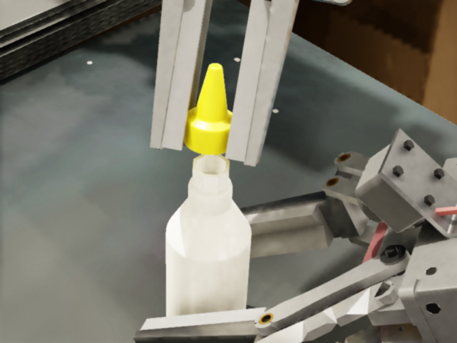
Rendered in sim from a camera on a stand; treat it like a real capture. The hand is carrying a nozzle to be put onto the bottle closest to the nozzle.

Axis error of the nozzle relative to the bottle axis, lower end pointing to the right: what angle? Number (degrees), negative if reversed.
-3
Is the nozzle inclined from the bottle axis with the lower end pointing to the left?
Yes
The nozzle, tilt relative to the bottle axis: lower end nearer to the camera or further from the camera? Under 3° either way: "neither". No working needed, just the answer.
Nearer
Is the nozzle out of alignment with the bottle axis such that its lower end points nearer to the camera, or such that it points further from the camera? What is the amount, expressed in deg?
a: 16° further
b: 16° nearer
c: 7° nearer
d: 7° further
c
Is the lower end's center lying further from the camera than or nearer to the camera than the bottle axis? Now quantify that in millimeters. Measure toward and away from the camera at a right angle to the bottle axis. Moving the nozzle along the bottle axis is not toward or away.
2.8 mm further
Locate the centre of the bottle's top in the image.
[211, 164]
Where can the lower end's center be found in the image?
[208, 142]
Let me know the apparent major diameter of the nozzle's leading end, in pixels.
51
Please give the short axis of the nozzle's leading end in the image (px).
27
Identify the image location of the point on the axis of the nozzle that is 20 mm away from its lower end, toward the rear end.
[212, 98]
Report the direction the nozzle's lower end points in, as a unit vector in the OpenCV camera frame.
[-0.09, 0.83, 0.55]
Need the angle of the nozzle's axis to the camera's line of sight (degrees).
58
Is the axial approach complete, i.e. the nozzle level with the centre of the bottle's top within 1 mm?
No
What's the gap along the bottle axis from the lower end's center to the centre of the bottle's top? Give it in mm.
9.2 mm
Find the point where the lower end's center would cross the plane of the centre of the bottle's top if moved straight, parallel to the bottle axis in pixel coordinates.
[208, 160]
